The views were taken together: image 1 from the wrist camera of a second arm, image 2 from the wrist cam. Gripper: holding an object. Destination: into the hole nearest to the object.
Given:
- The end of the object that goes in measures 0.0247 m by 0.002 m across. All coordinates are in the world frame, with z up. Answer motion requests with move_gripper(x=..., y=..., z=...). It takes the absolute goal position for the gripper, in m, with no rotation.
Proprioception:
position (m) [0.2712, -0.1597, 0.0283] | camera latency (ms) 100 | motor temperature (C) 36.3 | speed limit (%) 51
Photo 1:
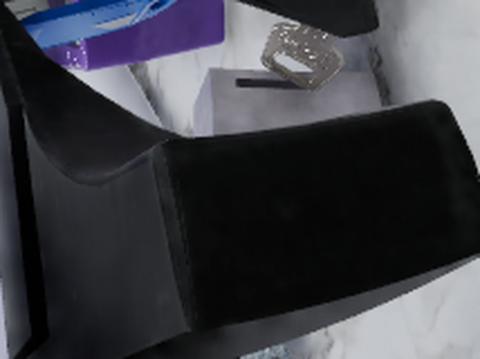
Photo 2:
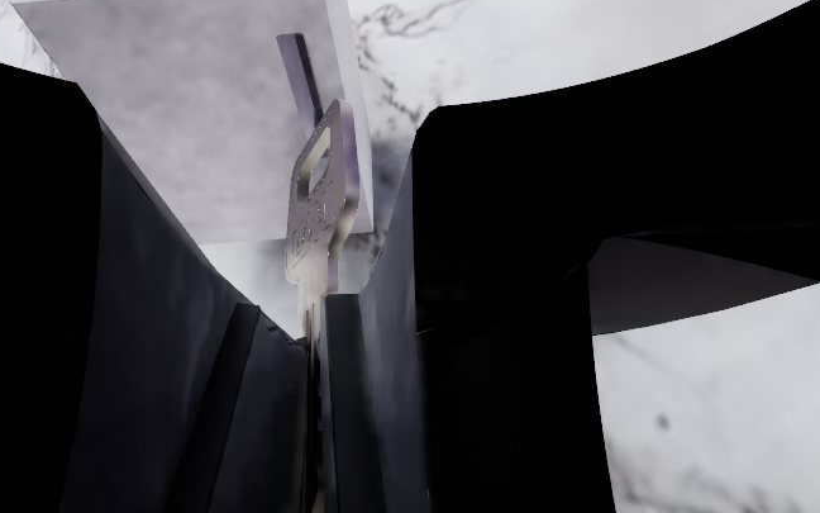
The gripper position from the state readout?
[0.2712, -0.1597, 0.0283]
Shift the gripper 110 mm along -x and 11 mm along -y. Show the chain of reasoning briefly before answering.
Now at [0.2712, -0.1597, 0.0283]
Move by [-0.1100, -0.0110, 0.0000]
x: 0.2712 - 0.1100 = 0.1612
y: -0.1597 - 0.0110 = -0.1707
z: 0.0283 + 0.0000 = 0.0283
=> move_gripper(x=0.1612, y=-0.1707, z=0.0283)
